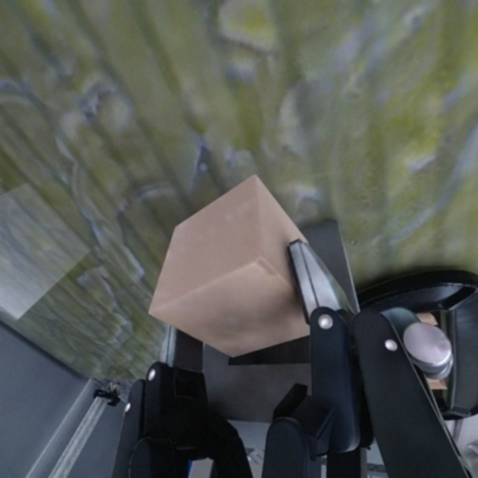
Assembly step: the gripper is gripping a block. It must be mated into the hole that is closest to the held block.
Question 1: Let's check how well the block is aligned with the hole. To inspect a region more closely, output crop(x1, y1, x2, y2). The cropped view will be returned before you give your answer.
crop(170, 150, 430, 410)
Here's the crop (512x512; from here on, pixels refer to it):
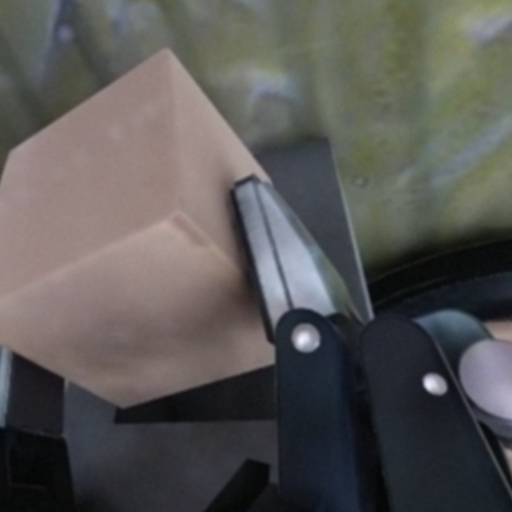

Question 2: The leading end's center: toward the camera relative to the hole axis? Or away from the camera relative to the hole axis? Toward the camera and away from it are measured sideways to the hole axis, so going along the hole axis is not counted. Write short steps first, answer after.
Leading end at (201, 287), hole at (218, 325)
Gap along the axis ≈ 14.9 mm
Pushed straight in, it lands at (217, 317)
Its miss has a component of 8.0 px away from the camera
Scale that way ≈ 2.47 px/mm
Offset = 8.0 / 2.47 = 3.2 mm
Final answer: away

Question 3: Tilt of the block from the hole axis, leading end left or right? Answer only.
right

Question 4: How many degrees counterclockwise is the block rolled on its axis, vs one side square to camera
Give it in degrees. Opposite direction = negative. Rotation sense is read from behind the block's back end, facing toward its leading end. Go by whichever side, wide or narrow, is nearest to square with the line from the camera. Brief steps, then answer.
Across its leading end, its midline runs from (124, 318) to (292, 251)
Square to the camera, that would run from (137, 364) to (263, 213)
So it's rolled about 36° clockwise
Final answer: -36

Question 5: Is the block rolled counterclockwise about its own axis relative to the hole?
yes

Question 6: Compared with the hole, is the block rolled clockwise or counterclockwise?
counterclockwise

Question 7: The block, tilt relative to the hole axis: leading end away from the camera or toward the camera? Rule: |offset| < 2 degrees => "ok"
away

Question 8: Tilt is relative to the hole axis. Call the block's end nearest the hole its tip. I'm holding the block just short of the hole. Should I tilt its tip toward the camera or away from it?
Toward the camera.
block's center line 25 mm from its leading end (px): (154, 247)
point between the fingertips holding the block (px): (133, 230)
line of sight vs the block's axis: 43 degrees
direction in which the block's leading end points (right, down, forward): [0.60, 0.59, 0.54]
